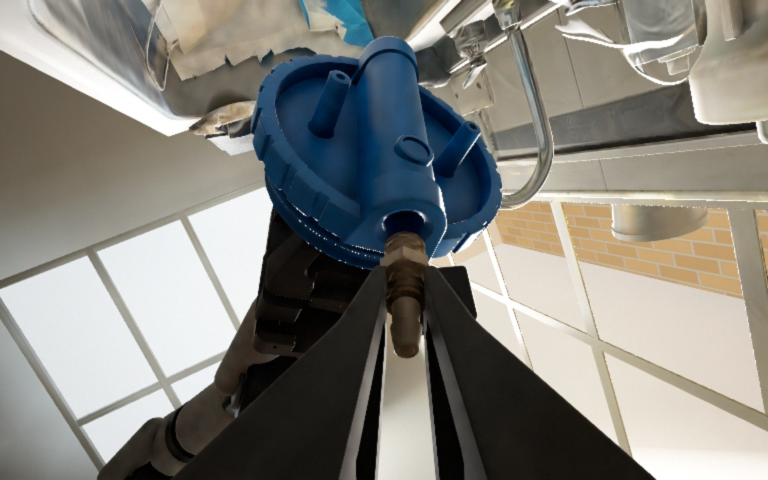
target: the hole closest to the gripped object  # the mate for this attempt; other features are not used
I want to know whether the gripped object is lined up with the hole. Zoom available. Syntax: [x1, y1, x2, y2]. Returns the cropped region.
[260, 140, 520, 400]
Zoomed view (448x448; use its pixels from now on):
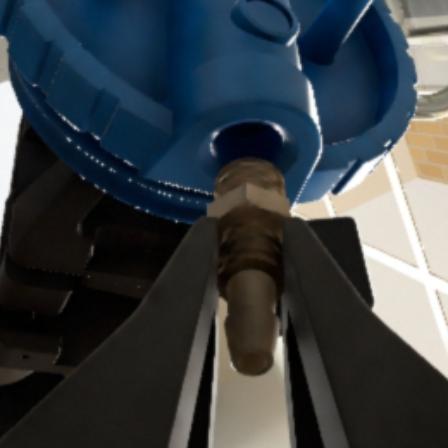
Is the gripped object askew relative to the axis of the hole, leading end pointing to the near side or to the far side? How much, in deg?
Far side, 18 deg
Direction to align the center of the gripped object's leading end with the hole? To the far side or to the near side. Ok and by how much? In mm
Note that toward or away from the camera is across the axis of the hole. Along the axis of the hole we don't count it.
Near side, 5.3 mm
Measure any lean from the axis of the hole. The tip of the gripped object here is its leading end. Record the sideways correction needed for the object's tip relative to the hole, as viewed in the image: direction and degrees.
Left, 3°
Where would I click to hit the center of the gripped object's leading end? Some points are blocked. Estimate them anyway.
(249, 185)
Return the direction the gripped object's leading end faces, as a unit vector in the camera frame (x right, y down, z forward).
[0.03, -0.54, 0.84]
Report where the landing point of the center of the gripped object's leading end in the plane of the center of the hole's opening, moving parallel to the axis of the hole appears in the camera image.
(248, 172)
